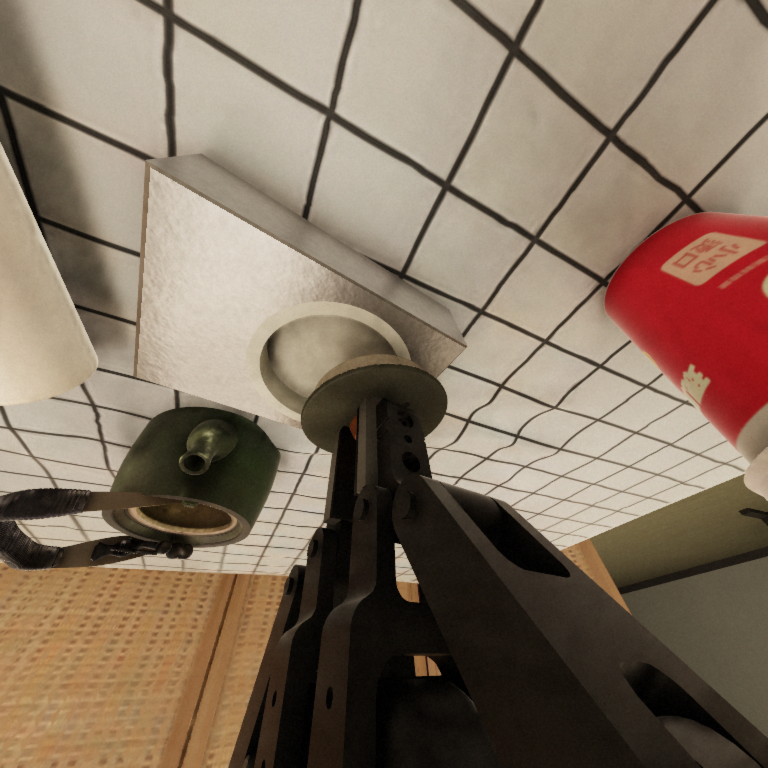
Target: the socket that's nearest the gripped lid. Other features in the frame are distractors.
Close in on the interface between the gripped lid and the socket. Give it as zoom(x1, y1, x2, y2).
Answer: zoom(200, 100, 600, 500)
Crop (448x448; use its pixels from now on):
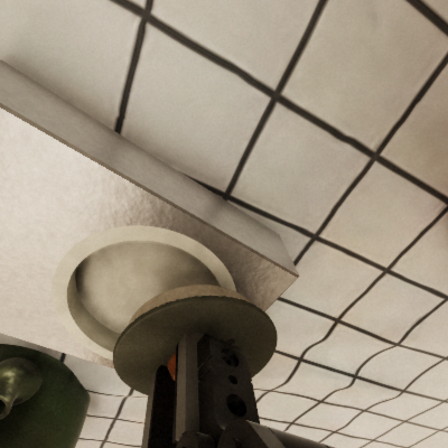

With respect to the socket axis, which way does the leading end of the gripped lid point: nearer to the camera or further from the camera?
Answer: nearer

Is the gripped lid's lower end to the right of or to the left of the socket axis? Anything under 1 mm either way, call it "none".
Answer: right

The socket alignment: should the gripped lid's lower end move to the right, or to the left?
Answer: left

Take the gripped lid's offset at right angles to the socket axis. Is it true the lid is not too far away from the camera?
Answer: No

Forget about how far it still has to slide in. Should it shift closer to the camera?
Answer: Yes

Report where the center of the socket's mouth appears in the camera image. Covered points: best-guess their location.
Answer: [148, 310]

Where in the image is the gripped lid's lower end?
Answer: [193, 333]

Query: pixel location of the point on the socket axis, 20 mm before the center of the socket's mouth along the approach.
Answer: [143, 346]

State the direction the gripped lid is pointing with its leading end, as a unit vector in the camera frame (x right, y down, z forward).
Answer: [-0.17, -0.72, 0.67]

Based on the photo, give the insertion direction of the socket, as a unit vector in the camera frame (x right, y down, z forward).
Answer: [-0.05, -0.67, 0.74]

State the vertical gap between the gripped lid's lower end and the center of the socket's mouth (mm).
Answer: 8.5

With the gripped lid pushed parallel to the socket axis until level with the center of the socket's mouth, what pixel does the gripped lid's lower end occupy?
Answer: [192, 318]
